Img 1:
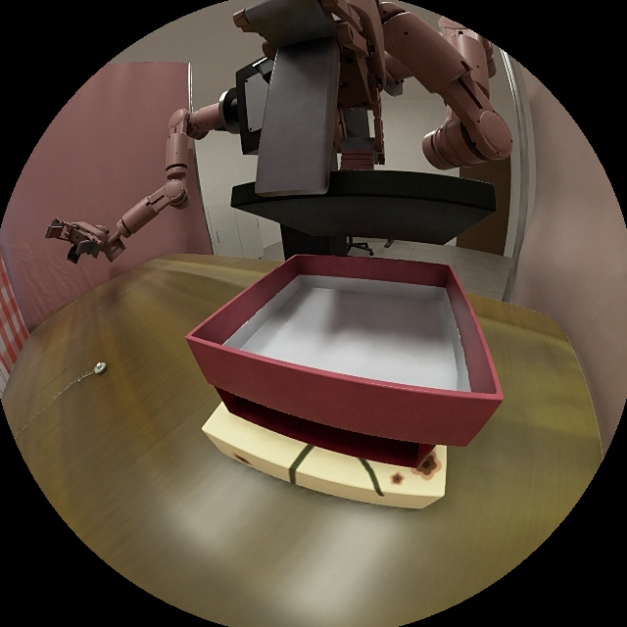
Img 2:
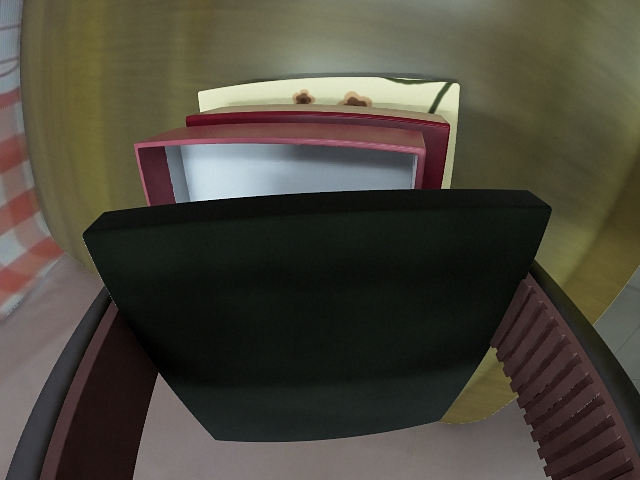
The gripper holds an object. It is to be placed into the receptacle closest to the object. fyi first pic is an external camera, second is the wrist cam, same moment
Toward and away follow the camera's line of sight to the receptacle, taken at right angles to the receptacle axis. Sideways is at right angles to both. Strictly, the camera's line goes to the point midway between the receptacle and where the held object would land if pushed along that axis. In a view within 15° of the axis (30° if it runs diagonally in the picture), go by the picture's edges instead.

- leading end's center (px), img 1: [367, 225]
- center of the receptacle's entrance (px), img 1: [353, 290]
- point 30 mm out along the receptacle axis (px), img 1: [350, 203]
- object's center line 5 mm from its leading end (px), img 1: [367, 214]
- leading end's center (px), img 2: [327, 354]
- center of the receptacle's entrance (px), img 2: [261, 281]
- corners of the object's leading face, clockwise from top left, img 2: [103, 210], [528, 188], [434, 402], [217, 420]
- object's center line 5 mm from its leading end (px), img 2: [329, 371]
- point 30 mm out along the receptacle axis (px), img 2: [209, 357]
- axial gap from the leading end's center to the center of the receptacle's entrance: 19.0 mm
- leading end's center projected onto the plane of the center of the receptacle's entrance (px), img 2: [345, 300]
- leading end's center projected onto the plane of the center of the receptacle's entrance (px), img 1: [367, 266]
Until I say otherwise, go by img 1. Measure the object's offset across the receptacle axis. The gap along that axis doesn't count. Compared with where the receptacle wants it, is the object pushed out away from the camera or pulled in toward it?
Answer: Pushed out
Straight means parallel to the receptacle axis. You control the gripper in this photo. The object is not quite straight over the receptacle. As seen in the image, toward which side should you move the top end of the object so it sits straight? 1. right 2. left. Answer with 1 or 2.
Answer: 2
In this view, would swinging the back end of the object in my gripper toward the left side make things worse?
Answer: No
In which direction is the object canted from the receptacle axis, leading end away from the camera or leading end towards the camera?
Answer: towards
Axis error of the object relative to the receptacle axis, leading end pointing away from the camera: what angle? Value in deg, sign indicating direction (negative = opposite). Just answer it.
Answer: -20
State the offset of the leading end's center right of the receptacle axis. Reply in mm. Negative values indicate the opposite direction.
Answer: 5.9
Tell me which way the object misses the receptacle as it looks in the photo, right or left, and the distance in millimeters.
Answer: Right, 5.9 millimeters
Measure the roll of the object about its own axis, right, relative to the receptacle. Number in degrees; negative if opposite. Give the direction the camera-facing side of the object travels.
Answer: 1
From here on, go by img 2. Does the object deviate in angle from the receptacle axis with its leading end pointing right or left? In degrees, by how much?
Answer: left, 20 degrees
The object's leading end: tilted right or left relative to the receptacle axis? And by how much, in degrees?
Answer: left, 20 degrees
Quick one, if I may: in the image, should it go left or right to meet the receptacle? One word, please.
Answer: left
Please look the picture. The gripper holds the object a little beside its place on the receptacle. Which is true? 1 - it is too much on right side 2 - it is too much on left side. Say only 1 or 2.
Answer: 1
